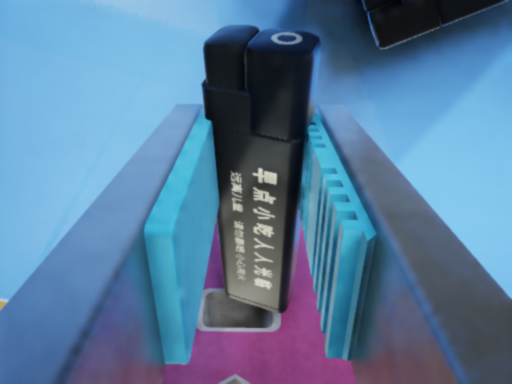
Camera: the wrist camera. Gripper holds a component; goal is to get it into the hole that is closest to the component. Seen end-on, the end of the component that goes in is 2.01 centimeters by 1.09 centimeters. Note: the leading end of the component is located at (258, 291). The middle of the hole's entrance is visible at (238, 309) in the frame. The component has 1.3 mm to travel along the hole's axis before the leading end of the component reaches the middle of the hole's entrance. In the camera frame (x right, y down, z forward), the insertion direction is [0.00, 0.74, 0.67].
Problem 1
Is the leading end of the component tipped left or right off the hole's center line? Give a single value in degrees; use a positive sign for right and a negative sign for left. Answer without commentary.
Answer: 0
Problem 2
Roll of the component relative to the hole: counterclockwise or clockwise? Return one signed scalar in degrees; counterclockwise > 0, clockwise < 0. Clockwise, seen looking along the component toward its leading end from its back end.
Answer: -19
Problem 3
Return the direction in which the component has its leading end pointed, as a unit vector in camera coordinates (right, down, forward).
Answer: [0.01, 0.73, 0.68]
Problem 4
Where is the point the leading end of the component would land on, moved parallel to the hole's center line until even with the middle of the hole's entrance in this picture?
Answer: (258, 294)
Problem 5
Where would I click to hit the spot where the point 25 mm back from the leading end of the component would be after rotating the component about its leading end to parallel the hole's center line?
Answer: (259, 238)
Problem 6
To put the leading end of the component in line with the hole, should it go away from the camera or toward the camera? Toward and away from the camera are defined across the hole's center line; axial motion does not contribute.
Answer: Toward
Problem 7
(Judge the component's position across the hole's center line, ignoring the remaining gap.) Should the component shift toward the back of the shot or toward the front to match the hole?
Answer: Toward the front
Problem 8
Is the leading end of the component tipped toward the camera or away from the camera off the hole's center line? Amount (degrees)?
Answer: 1 deg away
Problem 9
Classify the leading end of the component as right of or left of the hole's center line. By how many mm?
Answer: 6.4 mm right
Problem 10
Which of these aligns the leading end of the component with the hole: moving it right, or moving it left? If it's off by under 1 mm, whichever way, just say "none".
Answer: Left
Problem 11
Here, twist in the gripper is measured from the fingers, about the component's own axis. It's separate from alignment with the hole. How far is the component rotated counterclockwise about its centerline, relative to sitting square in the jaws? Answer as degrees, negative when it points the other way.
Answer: -19
